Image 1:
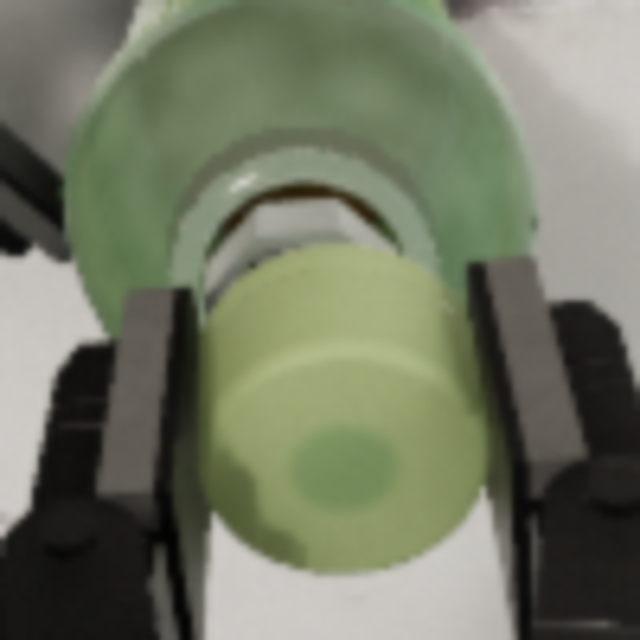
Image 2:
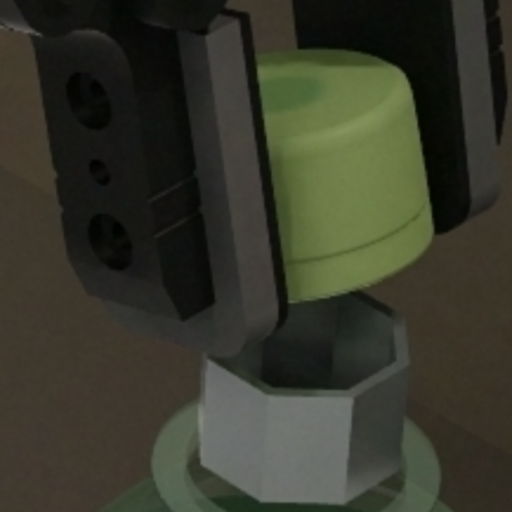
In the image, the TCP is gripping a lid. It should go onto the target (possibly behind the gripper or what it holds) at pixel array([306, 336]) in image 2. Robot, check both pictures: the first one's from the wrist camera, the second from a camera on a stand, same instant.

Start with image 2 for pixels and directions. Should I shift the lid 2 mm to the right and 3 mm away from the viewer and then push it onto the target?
No. Swing the lid's rear end 12° to the right and 11° toward the viewer, pivoting on its leading end. Then make that move, and guide it straight on.
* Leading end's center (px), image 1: (336, 362)
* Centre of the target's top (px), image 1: (306, 329)
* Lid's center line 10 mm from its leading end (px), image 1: (340, 419)
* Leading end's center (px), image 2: (299, 247)
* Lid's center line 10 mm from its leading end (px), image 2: (287, 162)
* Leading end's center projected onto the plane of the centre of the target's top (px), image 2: (291, 349)
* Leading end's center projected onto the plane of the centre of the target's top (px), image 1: (332, 322)
